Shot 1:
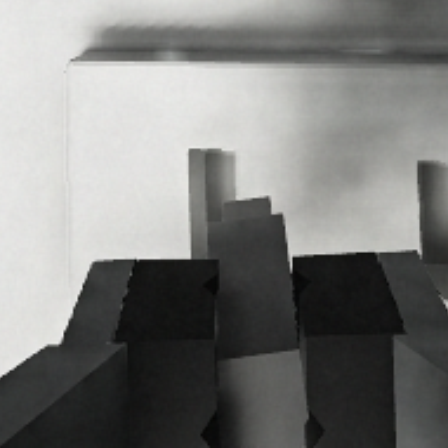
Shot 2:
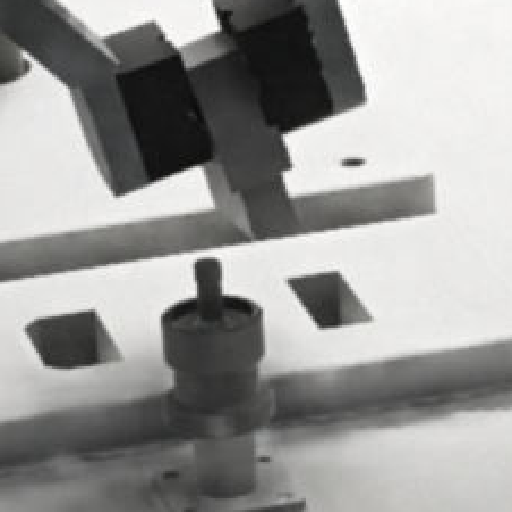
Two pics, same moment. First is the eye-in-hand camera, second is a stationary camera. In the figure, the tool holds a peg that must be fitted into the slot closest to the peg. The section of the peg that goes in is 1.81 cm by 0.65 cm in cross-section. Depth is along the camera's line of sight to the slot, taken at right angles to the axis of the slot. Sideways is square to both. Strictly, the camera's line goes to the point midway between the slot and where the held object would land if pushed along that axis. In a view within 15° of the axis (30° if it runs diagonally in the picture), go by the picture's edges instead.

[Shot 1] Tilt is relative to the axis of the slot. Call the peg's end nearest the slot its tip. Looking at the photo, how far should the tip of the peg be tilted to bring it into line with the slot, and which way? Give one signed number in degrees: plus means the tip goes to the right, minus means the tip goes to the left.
11°
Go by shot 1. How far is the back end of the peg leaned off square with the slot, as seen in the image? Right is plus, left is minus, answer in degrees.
11°
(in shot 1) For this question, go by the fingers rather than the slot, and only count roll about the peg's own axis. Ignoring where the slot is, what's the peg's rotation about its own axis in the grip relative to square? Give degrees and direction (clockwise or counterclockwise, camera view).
6° counterclockwise
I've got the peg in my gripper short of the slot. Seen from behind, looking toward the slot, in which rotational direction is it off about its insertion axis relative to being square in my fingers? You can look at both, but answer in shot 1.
Counter-clockwise
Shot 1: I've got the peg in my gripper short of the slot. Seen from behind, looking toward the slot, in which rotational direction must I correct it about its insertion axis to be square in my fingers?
Clockwise
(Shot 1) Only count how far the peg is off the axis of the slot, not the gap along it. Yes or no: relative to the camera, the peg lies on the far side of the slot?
No
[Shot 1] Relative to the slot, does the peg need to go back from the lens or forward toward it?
Back from the lens, 4.2 mm.
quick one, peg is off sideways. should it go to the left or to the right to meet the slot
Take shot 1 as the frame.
to the left
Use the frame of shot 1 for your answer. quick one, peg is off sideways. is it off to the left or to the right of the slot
to the right
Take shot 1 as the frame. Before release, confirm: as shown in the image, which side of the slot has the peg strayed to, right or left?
Right
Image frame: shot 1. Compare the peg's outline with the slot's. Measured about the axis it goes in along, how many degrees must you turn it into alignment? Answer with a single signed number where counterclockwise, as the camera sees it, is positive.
-6 degrees
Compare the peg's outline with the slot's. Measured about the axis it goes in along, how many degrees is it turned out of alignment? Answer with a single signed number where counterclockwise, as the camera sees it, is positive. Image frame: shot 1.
+6 degrees
